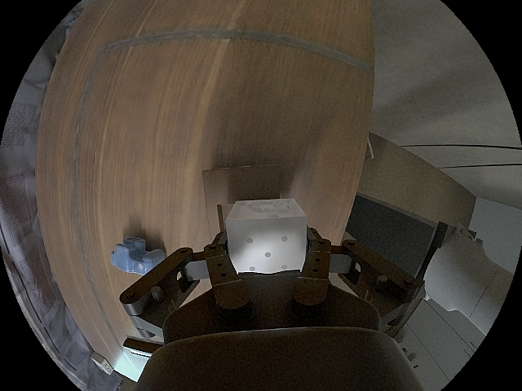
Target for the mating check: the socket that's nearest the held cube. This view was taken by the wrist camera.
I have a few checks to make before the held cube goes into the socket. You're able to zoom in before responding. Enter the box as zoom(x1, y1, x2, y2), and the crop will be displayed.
zoom(180, 140, 330, 290)
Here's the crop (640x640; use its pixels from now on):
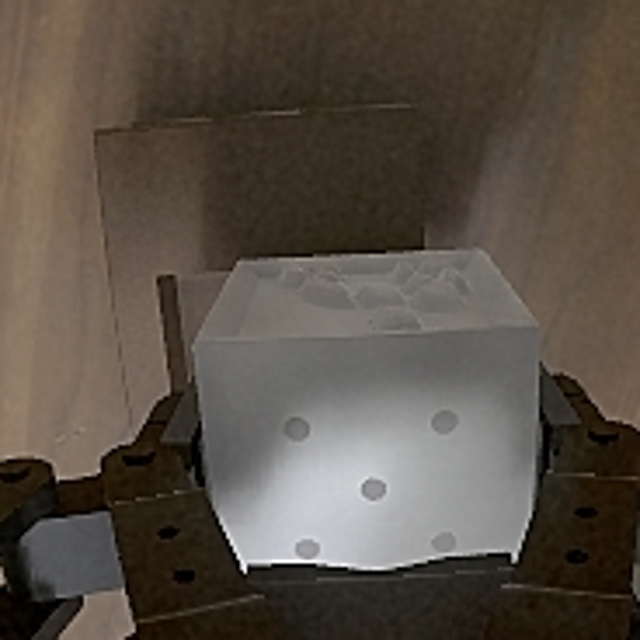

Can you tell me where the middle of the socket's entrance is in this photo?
(274, 374)

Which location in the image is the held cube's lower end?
(365, 369)

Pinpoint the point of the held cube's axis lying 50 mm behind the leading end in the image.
(373, 482)

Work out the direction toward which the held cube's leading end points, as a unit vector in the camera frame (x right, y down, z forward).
[0.00, -0.21, 0.98]

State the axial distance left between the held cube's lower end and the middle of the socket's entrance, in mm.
19.8 mm

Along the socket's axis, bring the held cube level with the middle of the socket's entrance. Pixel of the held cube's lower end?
(363, 341)

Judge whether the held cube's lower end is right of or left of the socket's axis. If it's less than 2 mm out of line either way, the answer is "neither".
right

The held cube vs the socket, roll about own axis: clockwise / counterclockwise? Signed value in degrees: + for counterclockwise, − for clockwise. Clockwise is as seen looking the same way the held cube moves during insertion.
-1

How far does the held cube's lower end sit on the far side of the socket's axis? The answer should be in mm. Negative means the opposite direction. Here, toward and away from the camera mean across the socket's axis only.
-10.7
